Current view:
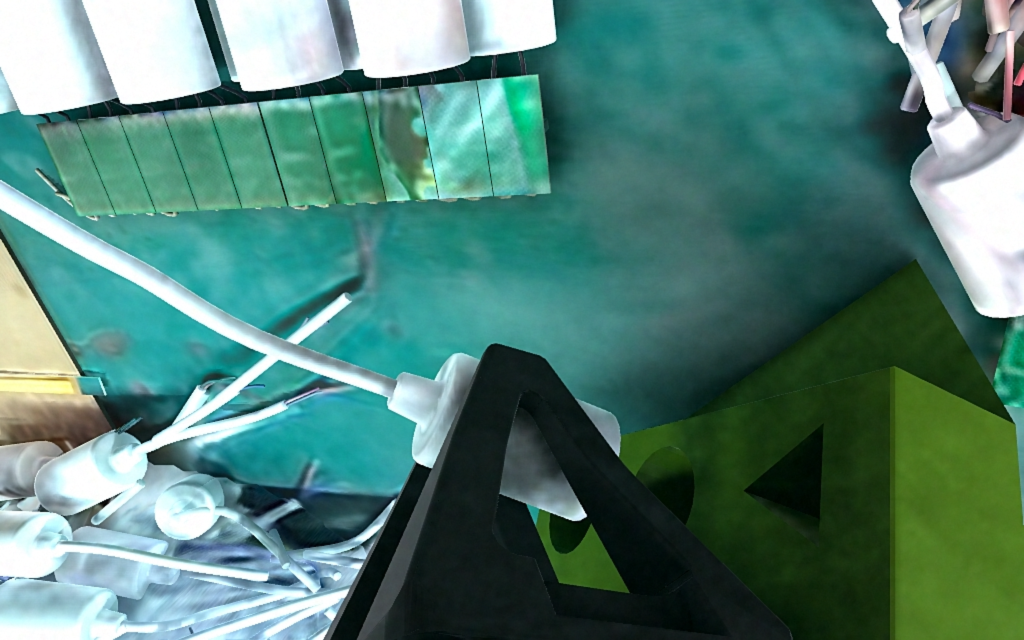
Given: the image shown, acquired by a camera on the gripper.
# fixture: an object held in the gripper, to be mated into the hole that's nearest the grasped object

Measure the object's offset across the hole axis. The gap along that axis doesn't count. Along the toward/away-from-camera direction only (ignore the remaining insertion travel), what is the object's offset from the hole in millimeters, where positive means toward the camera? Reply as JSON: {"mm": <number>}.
{"mm": 3.2}
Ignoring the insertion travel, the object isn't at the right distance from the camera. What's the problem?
It's too close to the camera.
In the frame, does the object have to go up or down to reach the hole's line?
It has to go down in the frame.
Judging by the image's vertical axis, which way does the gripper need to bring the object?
Down
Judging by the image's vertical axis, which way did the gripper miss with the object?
Up
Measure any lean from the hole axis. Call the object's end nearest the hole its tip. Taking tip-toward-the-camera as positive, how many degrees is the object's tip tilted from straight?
4 degrees
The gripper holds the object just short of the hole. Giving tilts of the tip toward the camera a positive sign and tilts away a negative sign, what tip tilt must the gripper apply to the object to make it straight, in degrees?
-4°
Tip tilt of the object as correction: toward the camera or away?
As correction, the tip should be tilted 4° away from the camera.
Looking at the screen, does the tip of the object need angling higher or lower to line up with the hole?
Higher
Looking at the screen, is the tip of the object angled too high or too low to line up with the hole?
Too low
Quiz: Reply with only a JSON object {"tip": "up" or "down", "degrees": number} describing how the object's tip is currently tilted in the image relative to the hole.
{"tip": "down", "degrees": 2}
